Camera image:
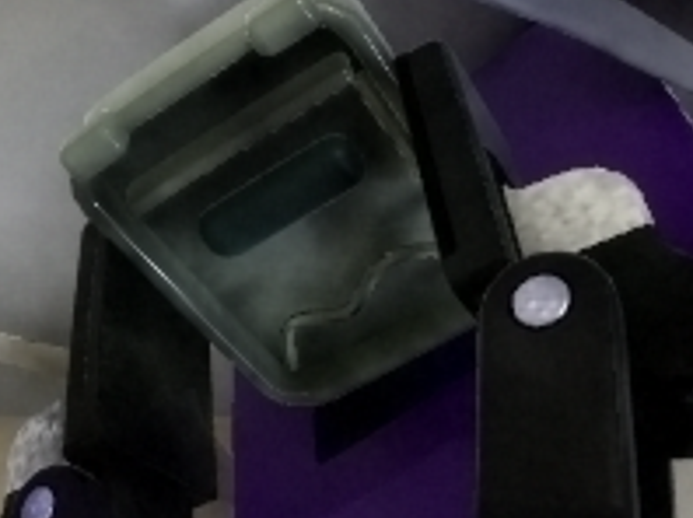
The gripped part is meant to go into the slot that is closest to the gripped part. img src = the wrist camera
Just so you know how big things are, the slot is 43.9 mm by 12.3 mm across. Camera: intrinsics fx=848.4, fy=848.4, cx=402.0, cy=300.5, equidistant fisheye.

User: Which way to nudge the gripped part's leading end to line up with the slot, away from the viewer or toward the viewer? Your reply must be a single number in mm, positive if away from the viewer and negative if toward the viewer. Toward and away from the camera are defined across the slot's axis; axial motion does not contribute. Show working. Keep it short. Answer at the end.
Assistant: Leading end at [407, 339], slot at [414, 371]
Gap along the axis ≈ 3.2 mm
Pushed straight in, it lands at [420, 349]
Its miss has a component of 7.5 px away from the viewer
Scale that way ≈ 4.12 px/mm
Offset = 7.5 / 4.12 = 1.8 mm
So: -1.8
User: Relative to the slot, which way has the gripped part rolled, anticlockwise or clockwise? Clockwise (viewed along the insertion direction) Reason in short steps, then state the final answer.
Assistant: Across its leading end, its midline runs from [315, 389] to [503, 287]
Matched to the slot, that would run from [314, 381] to [506, 294]
So it's rolled about 6° anticlockwise
So: Anticlockwise
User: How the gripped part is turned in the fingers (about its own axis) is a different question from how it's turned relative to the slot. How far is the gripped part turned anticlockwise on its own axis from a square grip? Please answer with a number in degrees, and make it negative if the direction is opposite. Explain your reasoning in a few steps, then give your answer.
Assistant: Across its leading end, its midline runs from [315, 389] to [503, 287]
Square in the fingers, that would run from [314, 381] to [506, 294]
So it's rolled about 6° anticlockwise
So: 6
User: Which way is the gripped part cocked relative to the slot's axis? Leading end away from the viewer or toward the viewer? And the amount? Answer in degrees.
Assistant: Away, 3 degrees
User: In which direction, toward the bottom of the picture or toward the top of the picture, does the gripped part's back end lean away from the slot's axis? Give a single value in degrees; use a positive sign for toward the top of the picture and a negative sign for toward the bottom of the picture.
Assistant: 13
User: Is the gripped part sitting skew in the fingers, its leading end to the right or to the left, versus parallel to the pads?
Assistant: Right
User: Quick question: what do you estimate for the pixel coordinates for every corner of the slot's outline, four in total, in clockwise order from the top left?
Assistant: [312, 407], [519, 267], [539, 326], [316, 467]
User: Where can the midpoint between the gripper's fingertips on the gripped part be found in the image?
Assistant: [289, 175]
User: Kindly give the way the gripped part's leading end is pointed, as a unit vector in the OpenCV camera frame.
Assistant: [0.48, 0.63, 0.61]
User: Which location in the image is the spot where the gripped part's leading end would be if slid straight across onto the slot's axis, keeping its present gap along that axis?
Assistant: [400, 362]
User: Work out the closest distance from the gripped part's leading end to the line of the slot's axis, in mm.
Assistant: 3.9 mm
